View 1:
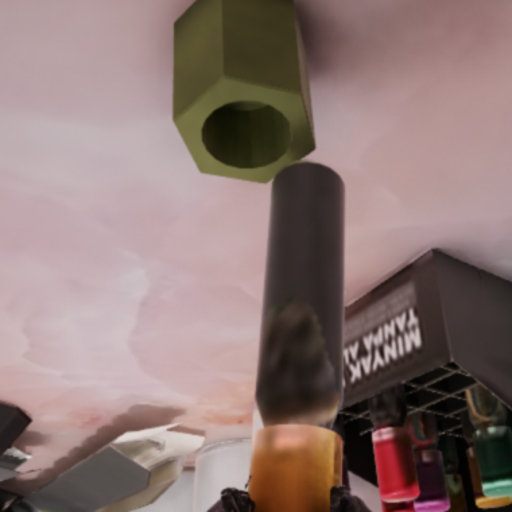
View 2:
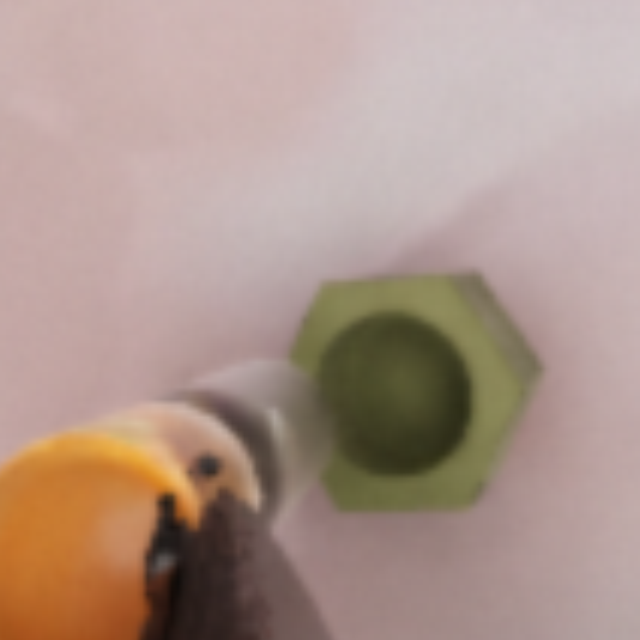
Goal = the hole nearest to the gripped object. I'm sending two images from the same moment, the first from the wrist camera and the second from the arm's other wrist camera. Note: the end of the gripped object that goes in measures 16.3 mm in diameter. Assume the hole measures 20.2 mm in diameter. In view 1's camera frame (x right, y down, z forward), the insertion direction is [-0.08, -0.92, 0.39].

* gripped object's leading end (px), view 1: (308, 185)
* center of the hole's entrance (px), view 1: (247, 136)
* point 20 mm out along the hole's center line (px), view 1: (250, 209)
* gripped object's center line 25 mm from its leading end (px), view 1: (303, 280)
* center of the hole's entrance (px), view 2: (392, 394)
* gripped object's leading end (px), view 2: (269, 427)
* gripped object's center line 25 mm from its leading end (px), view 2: (235, 452)
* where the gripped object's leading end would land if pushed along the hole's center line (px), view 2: (295, 415)
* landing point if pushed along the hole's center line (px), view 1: (304, 140)

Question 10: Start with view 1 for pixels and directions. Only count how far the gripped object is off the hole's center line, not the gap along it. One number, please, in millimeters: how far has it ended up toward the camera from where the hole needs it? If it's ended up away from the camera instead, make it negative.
-2.1 mm

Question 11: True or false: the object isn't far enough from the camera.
False

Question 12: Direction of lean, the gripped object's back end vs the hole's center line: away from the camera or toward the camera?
toward

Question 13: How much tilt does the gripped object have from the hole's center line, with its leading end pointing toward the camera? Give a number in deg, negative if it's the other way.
-2

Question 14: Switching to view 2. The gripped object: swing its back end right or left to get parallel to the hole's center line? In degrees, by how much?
7° left

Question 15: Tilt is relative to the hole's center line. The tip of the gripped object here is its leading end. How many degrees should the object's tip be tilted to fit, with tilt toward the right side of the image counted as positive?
7°
